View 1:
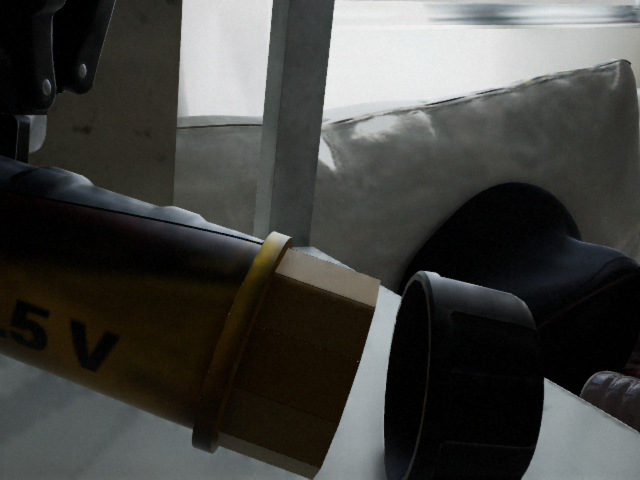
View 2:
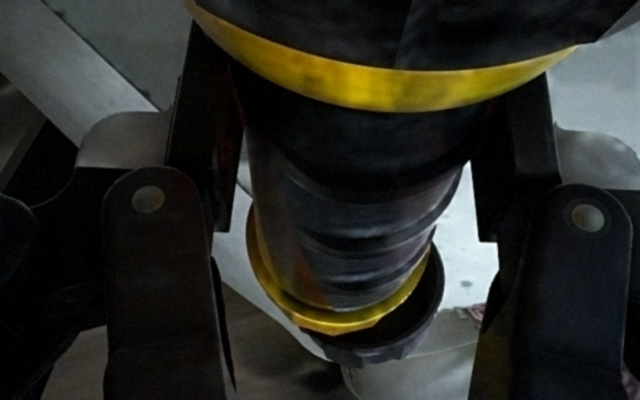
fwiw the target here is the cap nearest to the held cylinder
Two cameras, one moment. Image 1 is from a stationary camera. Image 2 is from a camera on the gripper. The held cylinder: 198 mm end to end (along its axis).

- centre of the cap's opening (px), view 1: (403, 377)
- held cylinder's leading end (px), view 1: (346, 374)
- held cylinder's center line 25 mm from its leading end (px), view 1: (242, 337)
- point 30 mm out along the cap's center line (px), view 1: (280, 359)
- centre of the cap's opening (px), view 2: (363, 273)
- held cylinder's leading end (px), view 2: (334, 260)
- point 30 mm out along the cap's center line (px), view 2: (362, 227)
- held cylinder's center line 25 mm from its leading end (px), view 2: (338, 232)
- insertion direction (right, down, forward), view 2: [0.07, 0.53, 0.84]
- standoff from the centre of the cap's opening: 14.7 mm
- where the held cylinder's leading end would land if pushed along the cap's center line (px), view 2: (336, 281)
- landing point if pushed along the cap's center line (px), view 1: (411, 383)
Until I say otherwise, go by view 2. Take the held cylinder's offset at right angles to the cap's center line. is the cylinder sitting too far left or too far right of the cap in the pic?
too far left
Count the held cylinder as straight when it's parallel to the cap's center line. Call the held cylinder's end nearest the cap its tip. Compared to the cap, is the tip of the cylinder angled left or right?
Left.
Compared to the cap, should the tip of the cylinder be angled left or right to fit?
Right.
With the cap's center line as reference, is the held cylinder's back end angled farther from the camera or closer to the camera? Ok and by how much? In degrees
10° closer
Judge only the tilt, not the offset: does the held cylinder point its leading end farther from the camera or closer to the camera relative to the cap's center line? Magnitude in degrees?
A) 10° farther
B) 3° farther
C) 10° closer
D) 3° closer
A
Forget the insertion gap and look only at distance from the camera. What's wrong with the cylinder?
Too close to the camera.
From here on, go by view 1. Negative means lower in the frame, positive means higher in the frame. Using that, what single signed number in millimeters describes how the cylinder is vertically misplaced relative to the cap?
-1.2 mm
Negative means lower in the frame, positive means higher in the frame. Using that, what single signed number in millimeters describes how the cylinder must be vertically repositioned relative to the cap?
+1.2 mm
